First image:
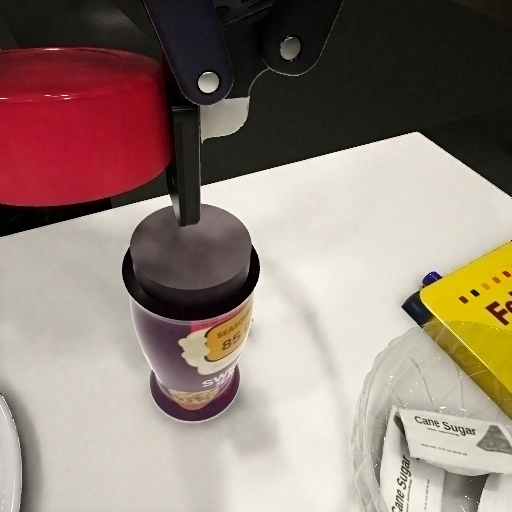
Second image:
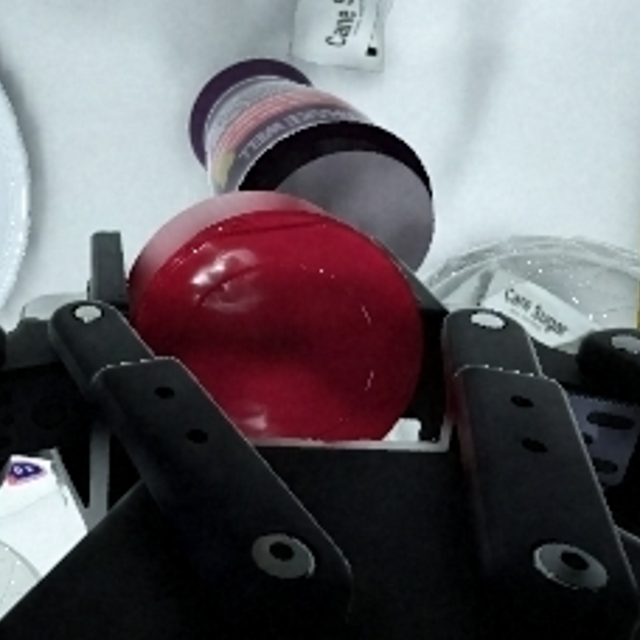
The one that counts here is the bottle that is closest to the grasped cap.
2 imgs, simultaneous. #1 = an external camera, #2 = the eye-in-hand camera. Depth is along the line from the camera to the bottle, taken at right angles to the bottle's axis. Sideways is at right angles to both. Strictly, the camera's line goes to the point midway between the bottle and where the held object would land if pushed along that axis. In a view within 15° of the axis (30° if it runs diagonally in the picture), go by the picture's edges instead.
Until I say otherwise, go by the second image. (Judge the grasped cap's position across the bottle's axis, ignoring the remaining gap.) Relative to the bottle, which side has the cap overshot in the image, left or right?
Left

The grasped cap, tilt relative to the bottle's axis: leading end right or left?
Left

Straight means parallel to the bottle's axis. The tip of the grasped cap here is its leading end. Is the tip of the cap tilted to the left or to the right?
The tip is tilted to the left.

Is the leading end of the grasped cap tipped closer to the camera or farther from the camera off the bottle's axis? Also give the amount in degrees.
Farther, 9°

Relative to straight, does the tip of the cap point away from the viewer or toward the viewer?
away
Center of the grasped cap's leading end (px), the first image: [72, 158]
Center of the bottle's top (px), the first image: [192, 241]
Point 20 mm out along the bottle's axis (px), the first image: [190, 197]
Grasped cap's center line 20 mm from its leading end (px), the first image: [51, 73]
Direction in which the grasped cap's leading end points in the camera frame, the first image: [-0.04, 0.80, 0.60]
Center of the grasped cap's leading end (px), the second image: [248, 316]
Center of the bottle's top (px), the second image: [344, 235]
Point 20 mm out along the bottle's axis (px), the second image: [373, 271]
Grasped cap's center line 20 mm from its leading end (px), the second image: [273, 353]
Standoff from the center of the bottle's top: 38.9 mm
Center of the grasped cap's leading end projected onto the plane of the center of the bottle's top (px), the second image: [216, 238]
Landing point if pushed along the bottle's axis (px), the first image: [101, 260]
